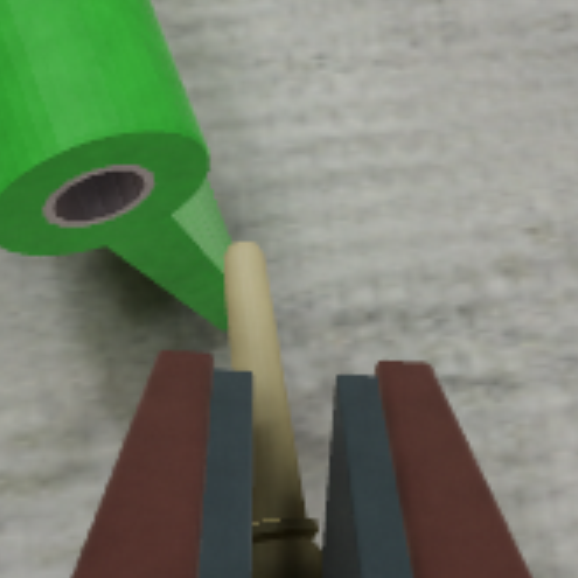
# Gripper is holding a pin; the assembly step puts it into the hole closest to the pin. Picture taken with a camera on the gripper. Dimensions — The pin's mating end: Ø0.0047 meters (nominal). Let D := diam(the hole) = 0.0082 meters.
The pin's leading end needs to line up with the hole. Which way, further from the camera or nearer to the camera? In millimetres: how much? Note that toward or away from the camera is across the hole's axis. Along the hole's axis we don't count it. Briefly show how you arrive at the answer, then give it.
Leading end at (242,246), hole at (99,196)
Gap along the axis ≈ 10.4 mm
Pushed straight in, it lands at (200,139)
Its miss has a component of 18.1 px nearer to the camera
Scale that way ≈ 5.33 px/mm
Offset = 18.1 / 5.33 = 3.4 mm
Answer: Further, 3.4 mm
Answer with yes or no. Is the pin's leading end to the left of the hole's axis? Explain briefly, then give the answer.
Leading end at (242,246), hole at (99,196)
Gap along the axis ≈ 10.4 mm
Pushed straight in, it lands at (200,139)
Its miss has a component of 115.1 px to the right
Scale that way ≈ 11.84 px/mm
Offset = 115.1 / 11.84 = 9.7 mm
Answer: No
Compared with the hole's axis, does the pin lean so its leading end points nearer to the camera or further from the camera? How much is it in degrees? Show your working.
If it were straight, the pin would be seen about 67° from end-on
It's seen about 73° from end-on
Its rear end leans 73 - 67 = 6° further from the camera, so its leading end points nearer to the camera
Answer: Nearer, 6 deg
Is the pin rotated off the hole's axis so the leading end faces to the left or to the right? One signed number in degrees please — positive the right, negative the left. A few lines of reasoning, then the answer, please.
Leading end at (242,246)
20 mm back along its center line: (272,487)
If it were straight, that would be at (328,467)
The difference has a component of 58.9 px to the left
At about 12.8 px/mm, that's 58.9 / 12.8 = 4.6 mm
Its rear end leans asin(4.6 / 20) = 13° that way, so its leading end points to the right
Answer: 13
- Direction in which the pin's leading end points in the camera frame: [-0.12, -0.97, 0.23]
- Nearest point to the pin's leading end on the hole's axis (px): (137,302)
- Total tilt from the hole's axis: 15 deg
